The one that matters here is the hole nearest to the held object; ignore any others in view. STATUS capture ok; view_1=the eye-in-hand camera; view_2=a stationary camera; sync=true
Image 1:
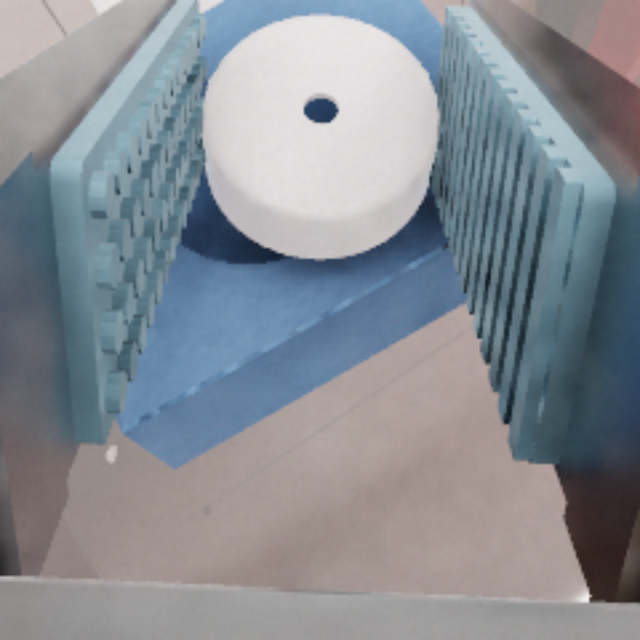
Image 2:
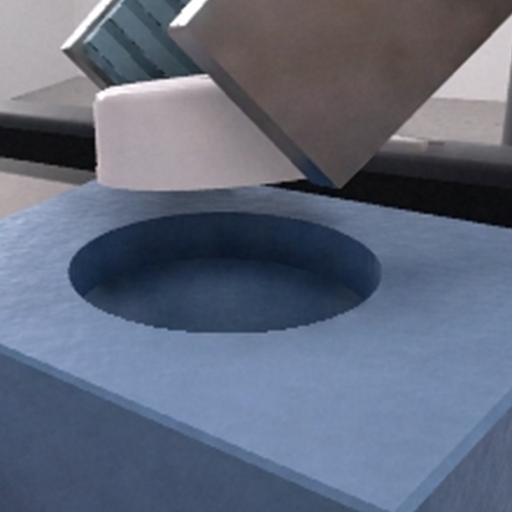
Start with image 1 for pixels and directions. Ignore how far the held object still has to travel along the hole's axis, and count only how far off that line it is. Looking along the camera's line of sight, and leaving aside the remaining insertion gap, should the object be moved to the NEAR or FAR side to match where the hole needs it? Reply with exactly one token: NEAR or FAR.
FAR
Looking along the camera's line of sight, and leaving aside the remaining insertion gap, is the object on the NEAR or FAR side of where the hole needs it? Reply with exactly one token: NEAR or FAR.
NEAR
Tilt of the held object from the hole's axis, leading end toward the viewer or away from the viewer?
Away
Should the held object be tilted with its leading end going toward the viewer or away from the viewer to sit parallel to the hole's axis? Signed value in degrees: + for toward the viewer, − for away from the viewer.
5.0
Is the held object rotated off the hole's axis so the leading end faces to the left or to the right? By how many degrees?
Left, 9.1°
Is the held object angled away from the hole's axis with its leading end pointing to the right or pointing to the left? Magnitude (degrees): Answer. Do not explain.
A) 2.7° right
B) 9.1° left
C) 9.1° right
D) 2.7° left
B
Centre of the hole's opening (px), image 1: [258, 155]
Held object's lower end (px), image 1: [318, 154]
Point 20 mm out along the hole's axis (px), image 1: [225, 73]
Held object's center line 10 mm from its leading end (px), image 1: [320, 114]
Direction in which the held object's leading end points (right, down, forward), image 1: [0.00, 0.38, 0.93]
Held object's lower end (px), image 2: [219, 169]
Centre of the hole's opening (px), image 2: [217, 263]
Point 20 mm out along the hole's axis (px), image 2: [216, 95]
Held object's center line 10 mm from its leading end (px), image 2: [215, 89]
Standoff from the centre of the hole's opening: 7.9 mm
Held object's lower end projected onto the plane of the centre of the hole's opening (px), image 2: [219, 227]
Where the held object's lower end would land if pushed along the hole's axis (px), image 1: [326, 183]
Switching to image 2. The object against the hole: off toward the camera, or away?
away
